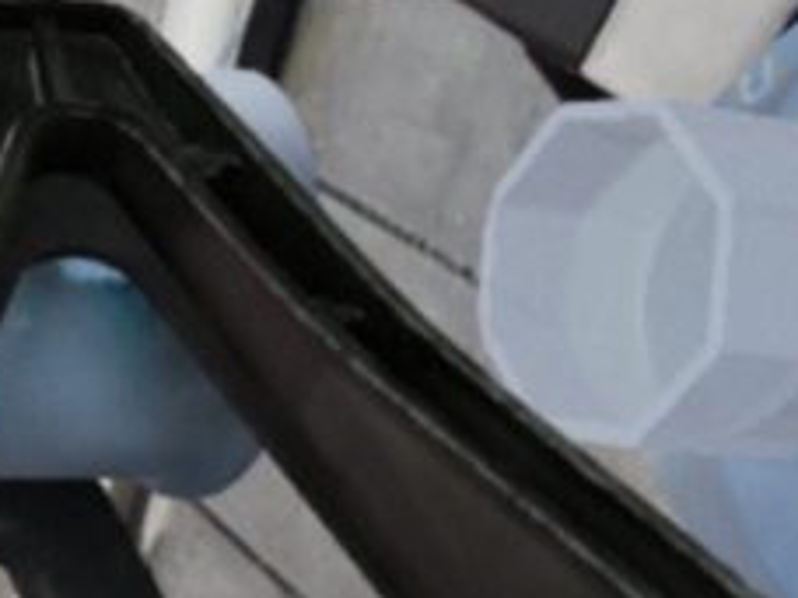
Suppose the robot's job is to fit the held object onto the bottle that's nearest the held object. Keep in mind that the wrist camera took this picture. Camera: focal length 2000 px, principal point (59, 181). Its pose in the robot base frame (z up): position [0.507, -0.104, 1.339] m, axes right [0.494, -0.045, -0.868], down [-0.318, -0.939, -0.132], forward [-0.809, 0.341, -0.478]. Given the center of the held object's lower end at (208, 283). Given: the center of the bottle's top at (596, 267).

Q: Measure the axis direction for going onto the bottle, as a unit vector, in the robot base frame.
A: [0.00, 0.00, -1.00]
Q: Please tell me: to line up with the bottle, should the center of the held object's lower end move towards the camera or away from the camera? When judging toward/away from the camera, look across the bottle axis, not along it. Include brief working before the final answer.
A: Leading end at (208, 283), bottle at (596, 267)
Gap along the axis ≈ 27.3 mm
Pushed straight on, it lands at (483, 318)
Its miss has a component of 104.2 px away from the camera
Scale that way ≈ 8.66 px/mm
Offset = 104.2 / 8.66 = 12.0 mm
Final answer: towards
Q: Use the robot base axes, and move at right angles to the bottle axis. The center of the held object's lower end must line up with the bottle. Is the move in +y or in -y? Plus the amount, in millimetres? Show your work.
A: Move down in the image ≈ -5.3 mm, along [-0.36, -0.93, 0.00]
Move away from the camera ≈ -12.0 mm, along [-0.93, 0.36, 0.00]
y: -5.3 × -0.93 + -12.0 × 0.36 = 0.6 mm
Final answer: 0.6 mm +y
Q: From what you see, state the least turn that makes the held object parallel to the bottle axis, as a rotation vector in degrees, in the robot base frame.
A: [3, 7, 0]
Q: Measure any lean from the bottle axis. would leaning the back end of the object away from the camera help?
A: no
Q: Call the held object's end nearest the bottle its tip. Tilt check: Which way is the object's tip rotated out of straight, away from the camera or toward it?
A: The tip is rotated 8° toward the camera.
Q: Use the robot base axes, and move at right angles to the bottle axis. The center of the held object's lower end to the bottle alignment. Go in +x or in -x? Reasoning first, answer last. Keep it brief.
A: Move down in the image ≈ -5.3 mm, along [-0.36, -0.93, 0.00]
Move away from the camera ≈ -12.0 mm, along [-0.93, 0.36, 0.00]
x: -5.3 × -0.36 + -12.0 × -0.93 = 13.1 mm
Final answer: +x
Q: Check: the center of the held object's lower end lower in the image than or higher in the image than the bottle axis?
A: lower
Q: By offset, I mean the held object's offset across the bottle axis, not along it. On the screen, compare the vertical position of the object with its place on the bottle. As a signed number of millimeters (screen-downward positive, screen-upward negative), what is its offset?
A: +5.3 mm
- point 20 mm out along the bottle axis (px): (392, 236)
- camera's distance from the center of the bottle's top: 16.1 cm
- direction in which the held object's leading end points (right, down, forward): [0.93, 0.13, 0.36]
